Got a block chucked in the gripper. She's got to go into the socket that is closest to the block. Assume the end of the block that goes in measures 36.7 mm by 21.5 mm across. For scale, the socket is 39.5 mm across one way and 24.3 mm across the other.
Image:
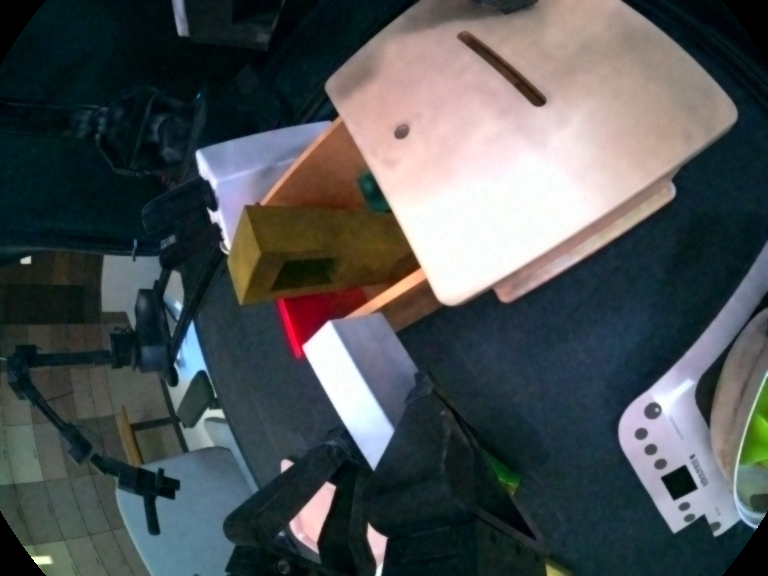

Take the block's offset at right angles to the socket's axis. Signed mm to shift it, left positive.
2.1 mm
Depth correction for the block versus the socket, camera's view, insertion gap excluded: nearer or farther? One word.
farther
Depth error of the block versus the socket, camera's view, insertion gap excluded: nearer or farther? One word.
nearer
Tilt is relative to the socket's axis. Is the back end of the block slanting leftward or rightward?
It slants rightward.
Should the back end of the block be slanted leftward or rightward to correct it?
It should be slanted leftward.
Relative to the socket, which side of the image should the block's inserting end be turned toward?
Right
